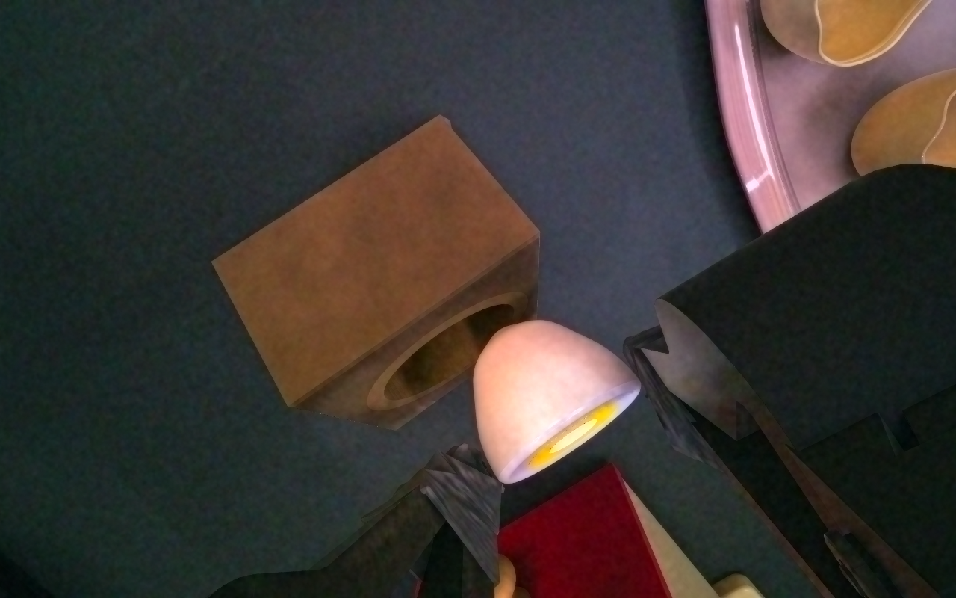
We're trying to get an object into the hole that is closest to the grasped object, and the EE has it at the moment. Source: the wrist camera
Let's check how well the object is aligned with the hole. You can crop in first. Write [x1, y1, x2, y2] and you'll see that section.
[350, 180, 670, 500]
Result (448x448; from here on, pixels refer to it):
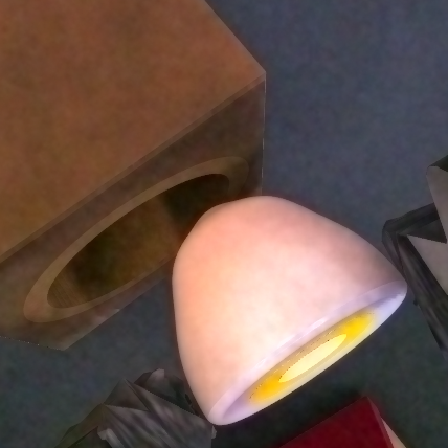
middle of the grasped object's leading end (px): (210, 212)
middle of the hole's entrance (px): (142, 243)
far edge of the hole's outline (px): (160, 260)
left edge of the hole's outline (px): (53, 308)
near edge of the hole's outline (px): (117, 220)
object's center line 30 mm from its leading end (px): (307, 351)
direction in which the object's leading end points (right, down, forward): [-0.51, -0.73, 0.46]
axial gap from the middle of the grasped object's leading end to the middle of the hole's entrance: 3 mm
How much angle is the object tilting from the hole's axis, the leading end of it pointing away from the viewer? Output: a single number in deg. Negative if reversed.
+9
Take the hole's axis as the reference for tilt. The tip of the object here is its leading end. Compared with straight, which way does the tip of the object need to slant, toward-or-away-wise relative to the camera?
Toward the camera
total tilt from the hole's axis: 9 degrees
